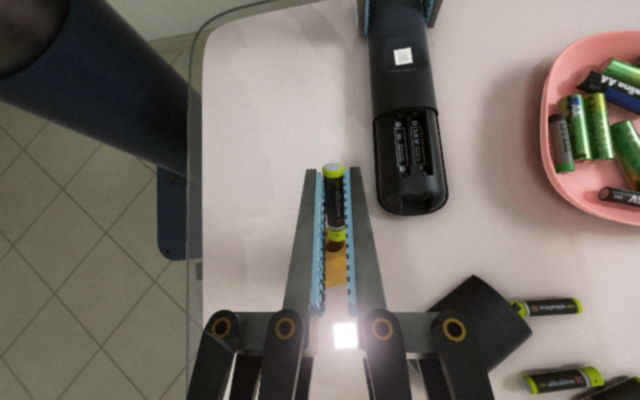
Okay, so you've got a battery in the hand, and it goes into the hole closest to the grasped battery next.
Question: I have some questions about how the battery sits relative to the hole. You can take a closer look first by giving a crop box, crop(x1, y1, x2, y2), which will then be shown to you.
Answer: crop(290, 180, 390, 280)
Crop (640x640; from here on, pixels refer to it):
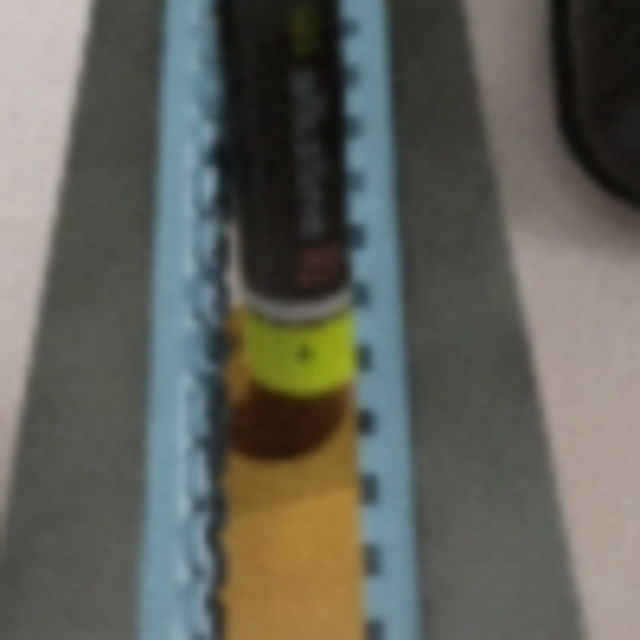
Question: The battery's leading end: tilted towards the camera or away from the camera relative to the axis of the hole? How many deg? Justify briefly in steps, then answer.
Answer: Leading end at (305, 366)
30 mm back along its center line: (285, 80)
If it were straight, that would be at (287, 120)
The difference has a component of 44.4 px away from the camera
At about 8.86 px/mm, that's 44.4 / 8.86 = 5.0 mm
Its tail end leans asin(5.0 / 30) = 10° that way, so its leading end points towards the camera
Answer: towards, 10°
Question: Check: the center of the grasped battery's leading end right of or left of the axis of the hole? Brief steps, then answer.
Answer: Leading end at (305, 366), hole at (273, 400)
Gap along the axis ≈ 4.6 mm
Pushed straight in, it lands at (307, 398)
Its miss has a component of 33.8 px right
Scale that way ≈ 11.13 px/mm
Offset = 33.8 / 11.13 = 3.0 mm
Answer: right
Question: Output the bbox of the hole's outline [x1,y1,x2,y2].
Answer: [200, 342, 347, 461]
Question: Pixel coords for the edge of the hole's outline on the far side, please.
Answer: (269, 342)
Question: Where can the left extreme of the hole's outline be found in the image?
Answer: (200, 406)
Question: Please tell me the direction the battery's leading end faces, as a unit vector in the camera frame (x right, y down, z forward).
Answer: [0.09, 0.83, 0.56]
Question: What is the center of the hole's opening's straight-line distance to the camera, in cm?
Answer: 15.2 cm
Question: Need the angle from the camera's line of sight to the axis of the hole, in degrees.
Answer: 37°
